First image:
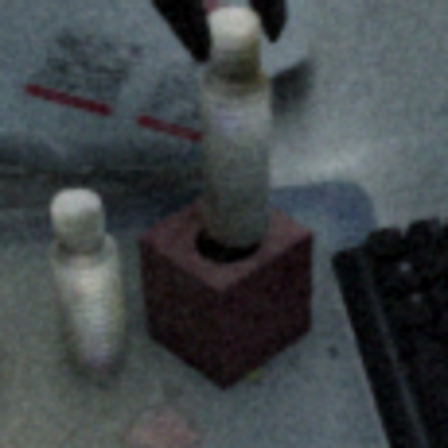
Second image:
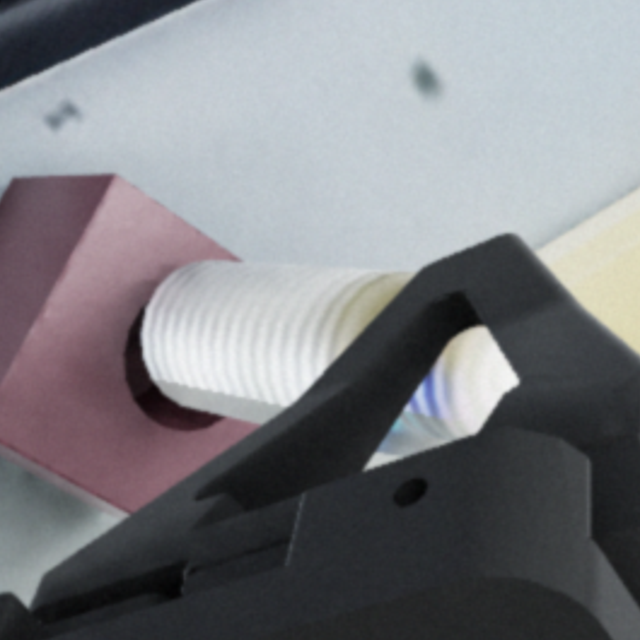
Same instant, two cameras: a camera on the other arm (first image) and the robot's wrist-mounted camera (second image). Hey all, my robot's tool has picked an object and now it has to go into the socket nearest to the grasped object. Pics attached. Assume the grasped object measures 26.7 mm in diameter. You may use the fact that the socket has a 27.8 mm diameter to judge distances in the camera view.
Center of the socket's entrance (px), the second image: [191, 356]
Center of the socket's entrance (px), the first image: [228, 241]

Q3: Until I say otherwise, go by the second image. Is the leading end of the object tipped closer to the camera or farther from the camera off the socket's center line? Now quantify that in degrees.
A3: Closer, 1°

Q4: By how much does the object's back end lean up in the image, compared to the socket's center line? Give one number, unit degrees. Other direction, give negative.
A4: +1
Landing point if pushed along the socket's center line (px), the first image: [239, 241]
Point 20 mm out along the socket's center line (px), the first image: [226, 195]
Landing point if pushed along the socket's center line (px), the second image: [185, 331]
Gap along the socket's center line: 0.006 m
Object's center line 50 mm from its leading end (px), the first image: [235, 105]
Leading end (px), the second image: [201, 333]
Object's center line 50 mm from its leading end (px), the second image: [372, 359]
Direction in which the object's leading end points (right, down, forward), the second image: [-0.51, -0.02, 0.86]
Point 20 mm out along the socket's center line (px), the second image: [248, 367]
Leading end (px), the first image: [239, 228]

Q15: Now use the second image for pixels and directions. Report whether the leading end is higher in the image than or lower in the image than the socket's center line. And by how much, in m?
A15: Higher, 0.004 m

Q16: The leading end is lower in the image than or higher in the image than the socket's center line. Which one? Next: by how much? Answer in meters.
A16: Higher, 0.004 m

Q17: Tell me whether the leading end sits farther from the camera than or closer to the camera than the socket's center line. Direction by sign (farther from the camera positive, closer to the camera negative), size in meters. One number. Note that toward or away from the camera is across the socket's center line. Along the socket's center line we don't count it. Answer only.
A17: -0.002

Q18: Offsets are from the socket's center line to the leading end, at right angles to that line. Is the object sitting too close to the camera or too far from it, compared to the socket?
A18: Too close
